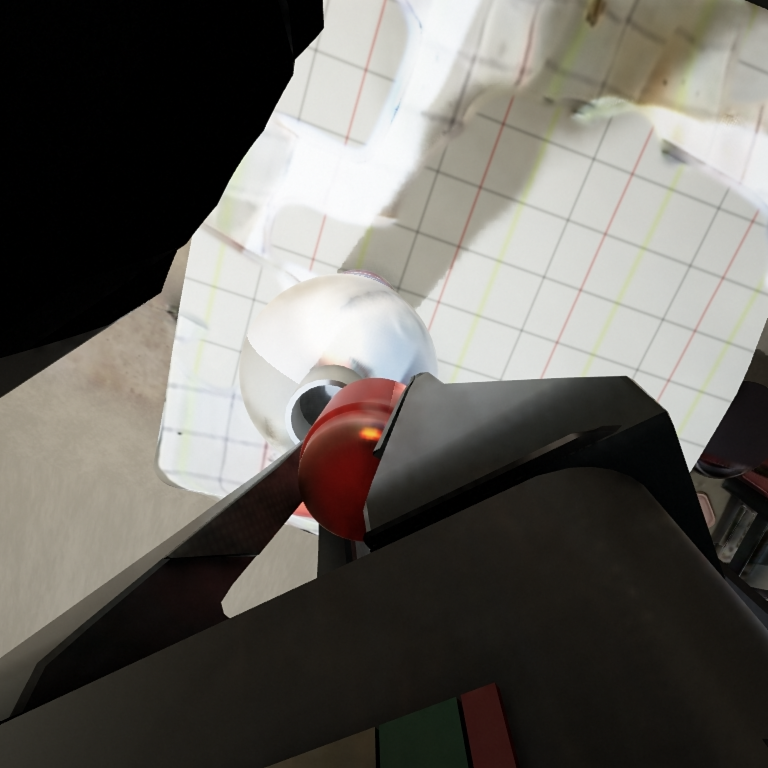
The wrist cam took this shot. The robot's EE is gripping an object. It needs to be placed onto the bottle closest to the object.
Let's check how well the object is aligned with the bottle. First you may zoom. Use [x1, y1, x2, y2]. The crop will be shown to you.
[240, 270, 560, 590]
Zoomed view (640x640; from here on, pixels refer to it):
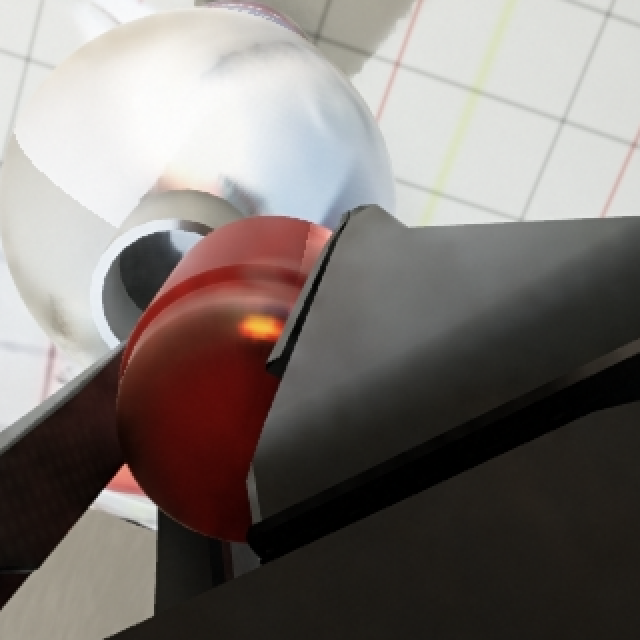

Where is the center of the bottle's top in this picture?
(175, 299)

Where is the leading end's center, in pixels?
(276, 320)

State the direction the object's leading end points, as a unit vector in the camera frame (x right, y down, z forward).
[0.09, -0.26, 0.96]

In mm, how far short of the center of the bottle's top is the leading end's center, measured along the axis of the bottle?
6.3 mm

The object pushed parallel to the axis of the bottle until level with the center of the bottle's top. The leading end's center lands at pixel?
(276, 302)

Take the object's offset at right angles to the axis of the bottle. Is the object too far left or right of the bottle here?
right

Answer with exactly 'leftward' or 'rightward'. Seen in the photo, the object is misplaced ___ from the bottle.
rightward

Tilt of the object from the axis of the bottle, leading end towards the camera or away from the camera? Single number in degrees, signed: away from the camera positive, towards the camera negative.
0

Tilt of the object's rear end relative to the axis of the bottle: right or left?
Left

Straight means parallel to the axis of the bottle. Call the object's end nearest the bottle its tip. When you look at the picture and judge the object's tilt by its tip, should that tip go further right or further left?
The tip should go further left.
